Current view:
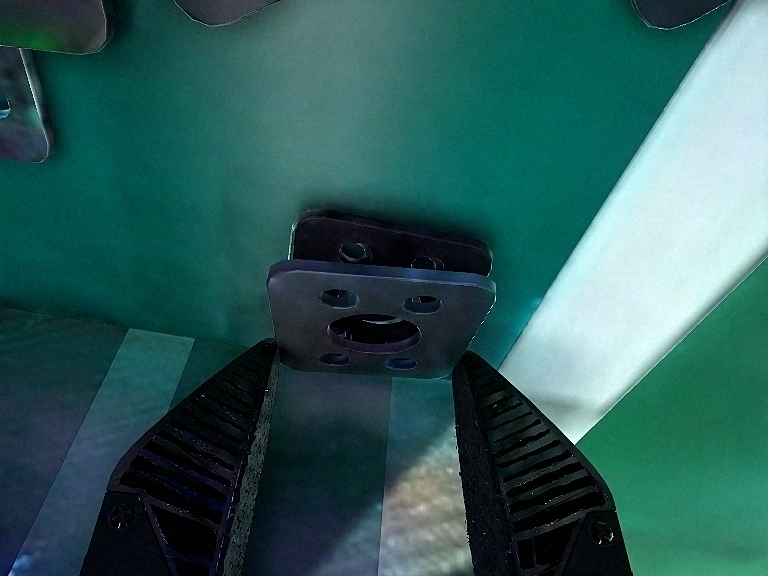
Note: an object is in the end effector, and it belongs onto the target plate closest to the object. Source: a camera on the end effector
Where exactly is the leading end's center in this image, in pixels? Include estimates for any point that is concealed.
x=374, y=325

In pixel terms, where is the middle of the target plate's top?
x=378, y=306

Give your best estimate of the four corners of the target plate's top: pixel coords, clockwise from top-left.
x=295, y=210, x=502, y=250, x=439, y=376, x=282, y=349

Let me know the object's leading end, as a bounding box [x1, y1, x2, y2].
[264, 256, 504, 371]

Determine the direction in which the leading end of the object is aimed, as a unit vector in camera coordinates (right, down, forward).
[0.03, -0.87, 0.50]

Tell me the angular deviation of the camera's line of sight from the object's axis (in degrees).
64°

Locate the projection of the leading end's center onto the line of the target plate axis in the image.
x=375, y=341

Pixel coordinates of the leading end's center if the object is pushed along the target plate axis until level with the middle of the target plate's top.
x=378, y=289

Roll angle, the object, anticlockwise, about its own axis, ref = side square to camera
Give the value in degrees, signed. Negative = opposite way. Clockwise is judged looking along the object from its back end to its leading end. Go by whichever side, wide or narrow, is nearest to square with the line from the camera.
-4

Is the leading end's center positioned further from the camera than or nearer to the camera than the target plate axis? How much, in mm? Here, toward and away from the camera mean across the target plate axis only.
nearer, 7.1 mm

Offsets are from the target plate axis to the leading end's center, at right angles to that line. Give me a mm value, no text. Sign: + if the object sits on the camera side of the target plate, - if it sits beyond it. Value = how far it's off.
7.1

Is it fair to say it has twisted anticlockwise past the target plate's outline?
Yes

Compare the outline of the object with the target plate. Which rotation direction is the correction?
Clockwise

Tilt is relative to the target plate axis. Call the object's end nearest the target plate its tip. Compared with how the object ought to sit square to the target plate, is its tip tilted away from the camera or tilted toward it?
Toward it

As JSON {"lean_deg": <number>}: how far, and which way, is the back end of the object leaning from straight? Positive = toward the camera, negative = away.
{"lean_deg": -12}

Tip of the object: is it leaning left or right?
Left.

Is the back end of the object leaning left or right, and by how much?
Right, 4°
